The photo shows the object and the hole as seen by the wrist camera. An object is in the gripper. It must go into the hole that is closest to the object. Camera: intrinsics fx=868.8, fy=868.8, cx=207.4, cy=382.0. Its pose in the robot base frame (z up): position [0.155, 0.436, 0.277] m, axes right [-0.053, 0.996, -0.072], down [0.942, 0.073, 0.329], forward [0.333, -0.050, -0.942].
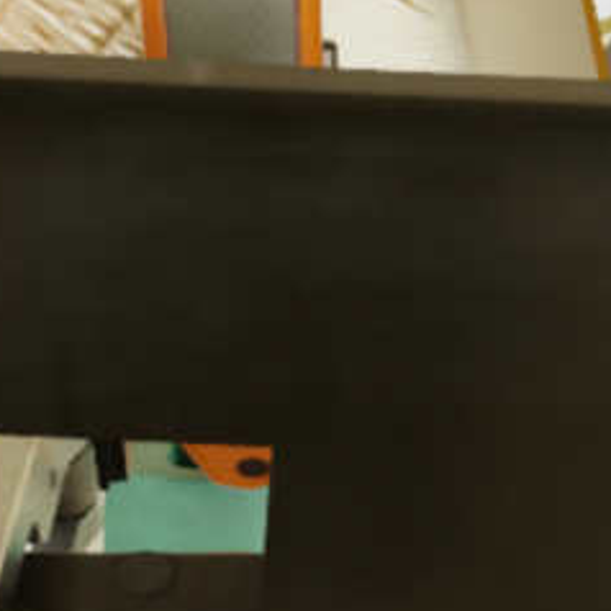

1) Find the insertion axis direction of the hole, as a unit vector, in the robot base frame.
[1.00, 0.00, 0.00]
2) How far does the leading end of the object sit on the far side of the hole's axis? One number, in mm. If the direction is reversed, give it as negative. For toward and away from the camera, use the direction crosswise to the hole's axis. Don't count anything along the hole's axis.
-19.5
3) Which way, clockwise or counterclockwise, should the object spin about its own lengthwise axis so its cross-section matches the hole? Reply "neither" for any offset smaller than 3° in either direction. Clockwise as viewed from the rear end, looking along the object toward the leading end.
neither
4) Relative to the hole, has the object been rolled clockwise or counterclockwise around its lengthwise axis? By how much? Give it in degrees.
Counterclockwise, 1°
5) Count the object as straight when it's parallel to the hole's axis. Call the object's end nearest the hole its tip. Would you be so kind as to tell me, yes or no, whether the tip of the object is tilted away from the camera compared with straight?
Yes
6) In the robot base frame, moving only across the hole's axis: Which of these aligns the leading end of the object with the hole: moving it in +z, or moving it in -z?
-z
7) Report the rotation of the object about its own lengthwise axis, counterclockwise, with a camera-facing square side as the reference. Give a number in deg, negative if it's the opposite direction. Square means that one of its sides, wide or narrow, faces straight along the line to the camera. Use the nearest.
-5
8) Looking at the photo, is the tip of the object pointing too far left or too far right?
It's pointing too far right.
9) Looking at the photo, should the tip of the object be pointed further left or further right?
It should be pointed further left.
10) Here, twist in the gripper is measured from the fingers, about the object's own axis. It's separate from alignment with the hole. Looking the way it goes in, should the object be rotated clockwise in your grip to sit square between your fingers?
No
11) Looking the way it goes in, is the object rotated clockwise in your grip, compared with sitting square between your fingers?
Yes
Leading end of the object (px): [246, 474]
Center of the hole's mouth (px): [246, 454]
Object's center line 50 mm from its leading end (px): [237, 264]
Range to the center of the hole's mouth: 21.4 cm
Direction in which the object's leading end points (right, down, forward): [0.06, 0.87, 0.50]
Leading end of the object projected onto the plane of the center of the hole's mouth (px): [244, 490]
